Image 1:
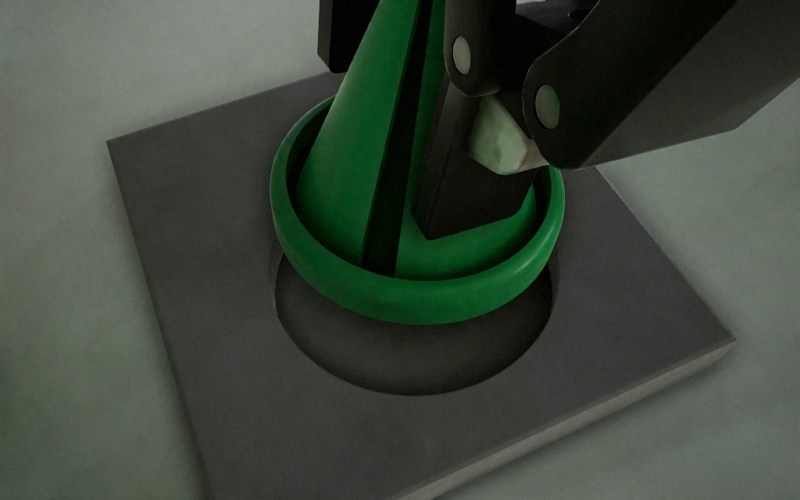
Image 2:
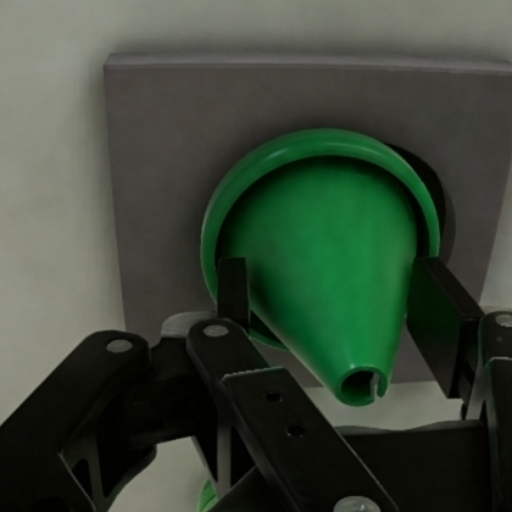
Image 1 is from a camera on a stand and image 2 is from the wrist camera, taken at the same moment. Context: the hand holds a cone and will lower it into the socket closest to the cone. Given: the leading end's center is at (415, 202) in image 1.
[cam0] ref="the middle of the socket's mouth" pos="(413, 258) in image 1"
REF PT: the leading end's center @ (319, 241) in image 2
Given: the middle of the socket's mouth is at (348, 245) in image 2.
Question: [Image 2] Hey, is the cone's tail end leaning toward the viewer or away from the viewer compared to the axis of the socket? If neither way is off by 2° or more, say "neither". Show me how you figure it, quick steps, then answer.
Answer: If it were straight, the cone would be seen about 32° from end-on
It's seen about 28° from end-on
Its tail end leans 32 - 28 = 4° toward the viewer, so its leading end points away from the viewer
Final answer: Toward

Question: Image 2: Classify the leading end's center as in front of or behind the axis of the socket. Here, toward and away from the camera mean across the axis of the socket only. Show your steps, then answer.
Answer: Image 2: leading end at (319, 241), socket at (348, 245)
Image 1: leading end at (415, 202), socket at (413, 258)
Let g be the gap along the axis, d the offset away from image 2's camera, and s the offset to the right in image 2
s ≈ -8.2 mm
In image 2 it looks -4.1 mm out along the axis: 0.55 g + 0.84 d + 0.03 s = -4.1
In image 1 it looks 13.7 mm out along the axis: 0.55 g - 0.59 d - 0.6 s = 13.7
Solving: g = 6.5 mm, d = -8.8 mm
Final answer: In front

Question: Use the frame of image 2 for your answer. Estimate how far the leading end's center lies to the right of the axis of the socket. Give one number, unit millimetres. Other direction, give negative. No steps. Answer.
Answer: -8.2
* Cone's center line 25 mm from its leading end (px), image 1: (423, 128)
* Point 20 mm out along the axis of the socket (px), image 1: (413, 209)
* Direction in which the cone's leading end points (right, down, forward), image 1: [-0.05, 0.59, 0.81]
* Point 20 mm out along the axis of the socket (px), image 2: (360, 281)
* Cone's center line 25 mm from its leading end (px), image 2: (331, 283)
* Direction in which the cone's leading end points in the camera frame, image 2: [0.00, -0.39, 0.92]
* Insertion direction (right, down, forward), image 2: [-0.01, -0.46, 0.89]
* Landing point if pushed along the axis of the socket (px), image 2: (315, 229)
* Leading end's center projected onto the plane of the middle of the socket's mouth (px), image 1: (415, 218)
